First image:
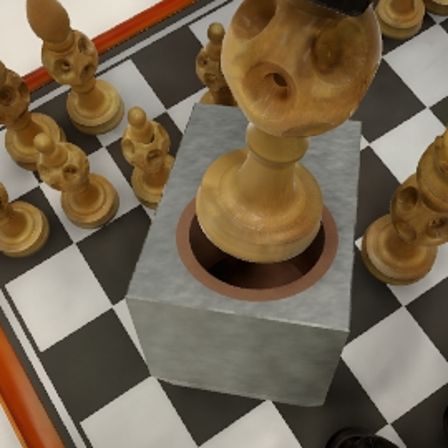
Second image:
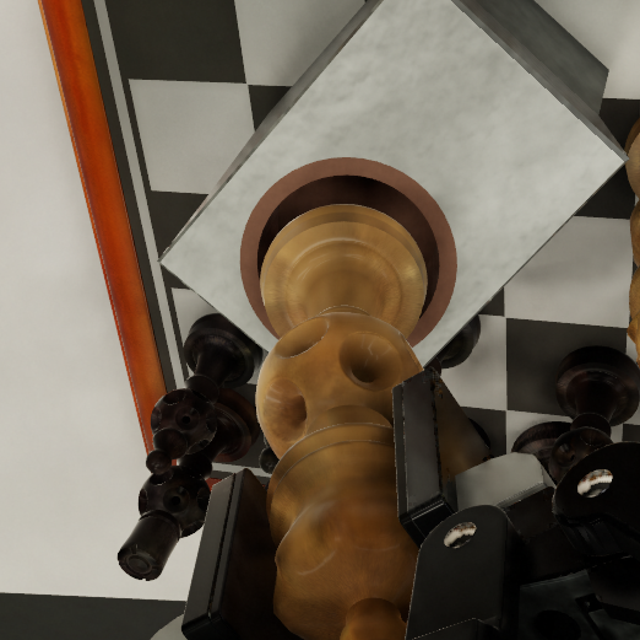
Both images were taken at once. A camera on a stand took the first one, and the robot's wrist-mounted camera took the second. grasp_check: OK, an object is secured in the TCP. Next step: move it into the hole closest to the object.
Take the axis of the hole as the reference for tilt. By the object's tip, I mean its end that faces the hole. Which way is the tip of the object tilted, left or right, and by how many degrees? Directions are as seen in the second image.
Left, 6 degrees
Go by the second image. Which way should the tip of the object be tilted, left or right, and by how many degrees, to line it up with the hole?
Right, 6 degrees
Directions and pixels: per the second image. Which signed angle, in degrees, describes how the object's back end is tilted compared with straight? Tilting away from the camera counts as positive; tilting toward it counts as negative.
+6°
